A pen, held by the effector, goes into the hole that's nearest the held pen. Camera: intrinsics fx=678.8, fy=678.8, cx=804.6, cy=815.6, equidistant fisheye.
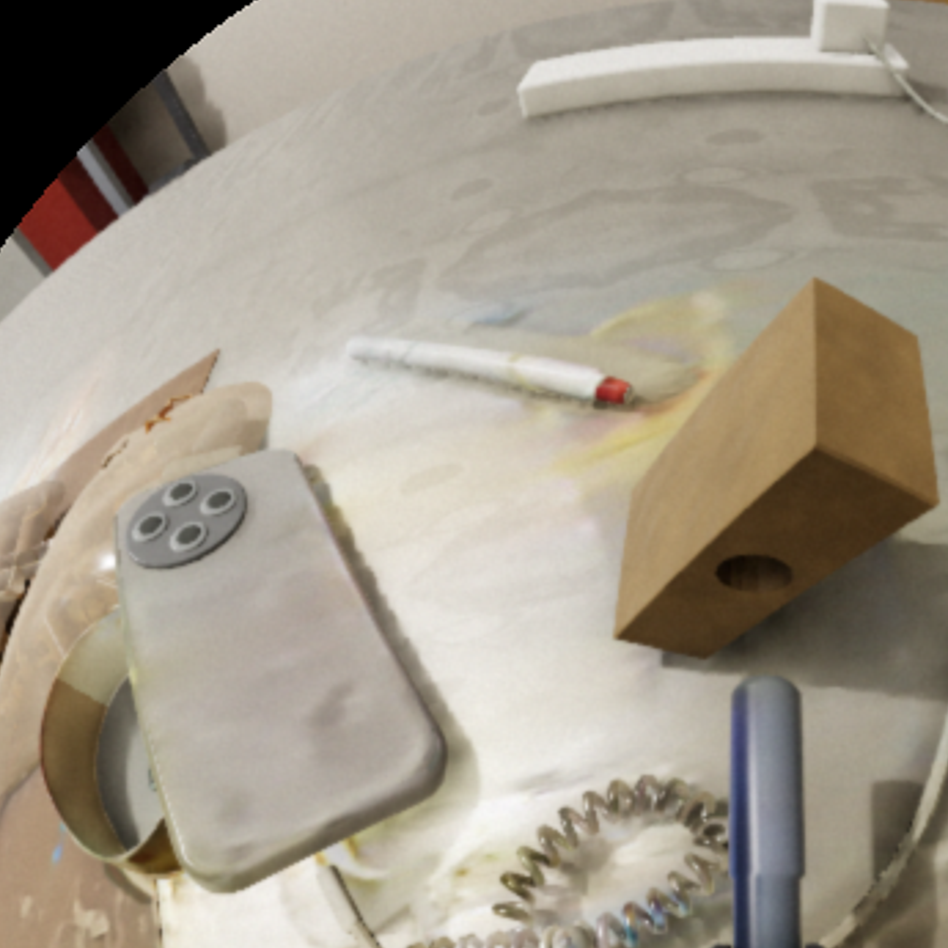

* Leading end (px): (766, 684)
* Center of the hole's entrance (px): (754, 574)
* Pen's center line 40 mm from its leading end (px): (767, 907)
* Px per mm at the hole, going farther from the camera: 2.5
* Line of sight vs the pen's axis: 69°
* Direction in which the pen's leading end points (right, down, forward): [-0.01, -0.98, 0.17]
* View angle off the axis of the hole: 60°
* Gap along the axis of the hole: 23.8 mm
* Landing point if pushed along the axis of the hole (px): (769, 571)
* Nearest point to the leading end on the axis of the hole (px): (750, 686)
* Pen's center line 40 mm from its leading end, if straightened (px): (763, 907)
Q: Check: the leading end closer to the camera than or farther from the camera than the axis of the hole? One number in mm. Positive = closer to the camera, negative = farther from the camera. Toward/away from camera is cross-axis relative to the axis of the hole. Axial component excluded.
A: +1.5
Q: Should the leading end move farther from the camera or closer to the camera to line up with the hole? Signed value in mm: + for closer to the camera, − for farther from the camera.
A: -1.5
